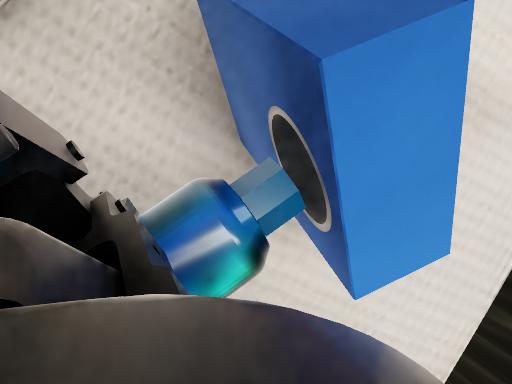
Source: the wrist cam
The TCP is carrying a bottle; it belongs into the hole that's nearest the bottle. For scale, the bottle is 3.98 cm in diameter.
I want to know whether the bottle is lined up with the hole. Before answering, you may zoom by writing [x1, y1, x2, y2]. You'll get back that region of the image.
[110, 20, 420, 330]
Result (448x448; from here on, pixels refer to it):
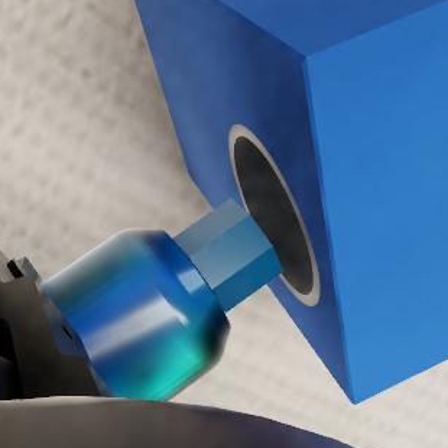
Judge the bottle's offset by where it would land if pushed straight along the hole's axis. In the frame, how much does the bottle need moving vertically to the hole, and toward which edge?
3.0 mm, toward the top edge
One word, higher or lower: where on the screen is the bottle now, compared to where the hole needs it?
lower
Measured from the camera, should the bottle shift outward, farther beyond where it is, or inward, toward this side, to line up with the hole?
Outward
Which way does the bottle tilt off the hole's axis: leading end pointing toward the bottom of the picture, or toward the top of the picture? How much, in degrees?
11.2° up
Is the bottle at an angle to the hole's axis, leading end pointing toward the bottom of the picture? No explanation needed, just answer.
No
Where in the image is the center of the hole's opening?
(270, 216)
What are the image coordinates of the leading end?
(254, 237)
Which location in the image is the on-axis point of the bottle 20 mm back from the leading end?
(188, 283)
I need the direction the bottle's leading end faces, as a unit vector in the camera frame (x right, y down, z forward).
[0.81, -0.57, 0.14]
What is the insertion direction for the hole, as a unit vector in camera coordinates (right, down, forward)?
[0.91, -0.40, 0.13]
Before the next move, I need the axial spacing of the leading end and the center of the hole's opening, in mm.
6.8
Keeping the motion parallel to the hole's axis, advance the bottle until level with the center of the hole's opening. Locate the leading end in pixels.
(278, 226)
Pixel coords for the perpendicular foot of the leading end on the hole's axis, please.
(247, 227)
